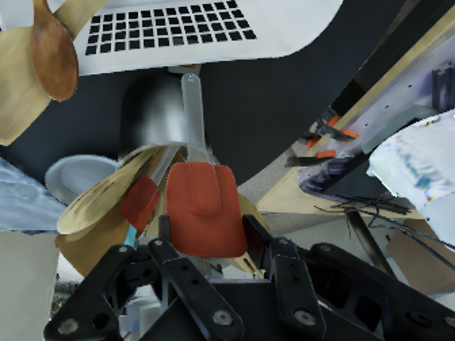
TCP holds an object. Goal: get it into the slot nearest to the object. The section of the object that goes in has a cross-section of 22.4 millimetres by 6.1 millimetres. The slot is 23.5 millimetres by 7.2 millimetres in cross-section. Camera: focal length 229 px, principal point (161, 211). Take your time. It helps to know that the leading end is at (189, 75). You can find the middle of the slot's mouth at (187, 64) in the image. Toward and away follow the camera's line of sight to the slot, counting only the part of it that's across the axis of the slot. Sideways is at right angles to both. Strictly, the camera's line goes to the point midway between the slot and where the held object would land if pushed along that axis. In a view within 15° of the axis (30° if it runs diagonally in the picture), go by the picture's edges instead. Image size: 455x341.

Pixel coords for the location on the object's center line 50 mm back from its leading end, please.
(192, 95)

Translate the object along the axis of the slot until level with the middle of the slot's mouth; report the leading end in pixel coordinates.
(187, 66)

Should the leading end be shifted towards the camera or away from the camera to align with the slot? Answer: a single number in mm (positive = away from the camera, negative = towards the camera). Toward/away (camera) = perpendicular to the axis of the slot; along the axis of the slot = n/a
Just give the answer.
-1.8

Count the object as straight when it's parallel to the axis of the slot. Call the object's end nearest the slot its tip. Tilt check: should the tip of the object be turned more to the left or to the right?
left

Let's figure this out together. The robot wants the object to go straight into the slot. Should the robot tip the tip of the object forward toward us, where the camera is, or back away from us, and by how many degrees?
Forward toward us, 6 degrees.

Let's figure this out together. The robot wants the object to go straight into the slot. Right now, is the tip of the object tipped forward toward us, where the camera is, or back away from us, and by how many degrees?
Back away from us, 6 degrees.
